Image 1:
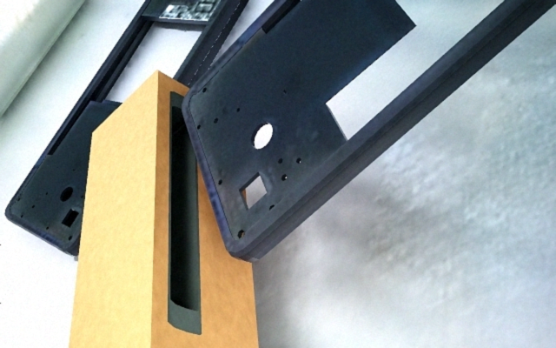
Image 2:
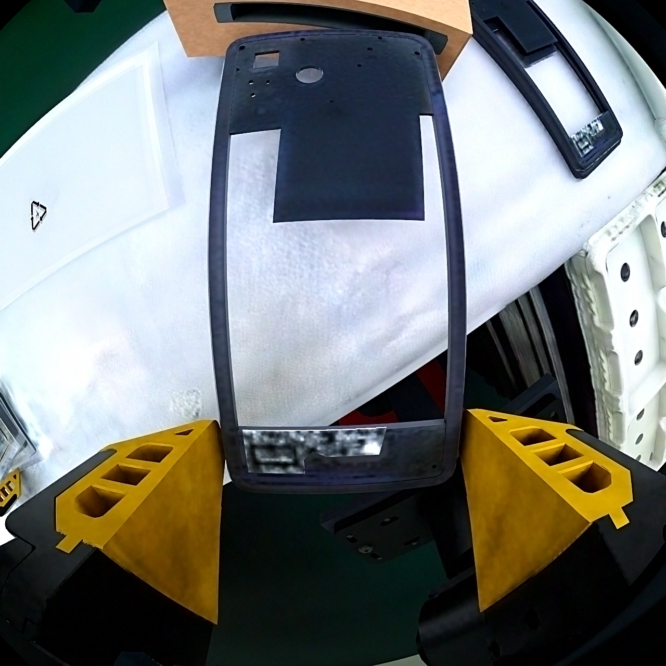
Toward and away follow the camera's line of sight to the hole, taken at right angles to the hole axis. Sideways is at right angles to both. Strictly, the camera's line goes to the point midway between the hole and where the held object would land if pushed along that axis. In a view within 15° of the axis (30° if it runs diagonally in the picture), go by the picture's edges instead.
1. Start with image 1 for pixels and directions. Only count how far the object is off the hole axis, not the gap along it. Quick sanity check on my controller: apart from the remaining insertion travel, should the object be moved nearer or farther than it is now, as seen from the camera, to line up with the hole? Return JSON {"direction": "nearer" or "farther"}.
{"direction": "nearer"}
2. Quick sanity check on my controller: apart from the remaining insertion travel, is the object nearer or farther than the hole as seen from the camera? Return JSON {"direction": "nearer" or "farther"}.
{"direction": "farther"}
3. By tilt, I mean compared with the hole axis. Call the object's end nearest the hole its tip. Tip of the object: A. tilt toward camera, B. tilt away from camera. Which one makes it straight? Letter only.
B
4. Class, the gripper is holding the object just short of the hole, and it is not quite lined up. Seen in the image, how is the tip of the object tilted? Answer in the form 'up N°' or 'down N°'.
down 5.2°
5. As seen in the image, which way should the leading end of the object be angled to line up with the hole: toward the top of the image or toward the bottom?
top
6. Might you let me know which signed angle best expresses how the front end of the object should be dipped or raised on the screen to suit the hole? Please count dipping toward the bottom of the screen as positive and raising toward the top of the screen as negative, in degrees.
-5.2°
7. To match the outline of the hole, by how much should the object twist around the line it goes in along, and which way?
Clockwise, 4.1°.
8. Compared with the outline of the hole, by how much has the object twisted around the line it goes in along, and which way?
Anticlockwise, 4.1°.
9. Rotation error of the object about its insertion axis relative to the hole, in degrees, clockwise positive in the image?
-4.1
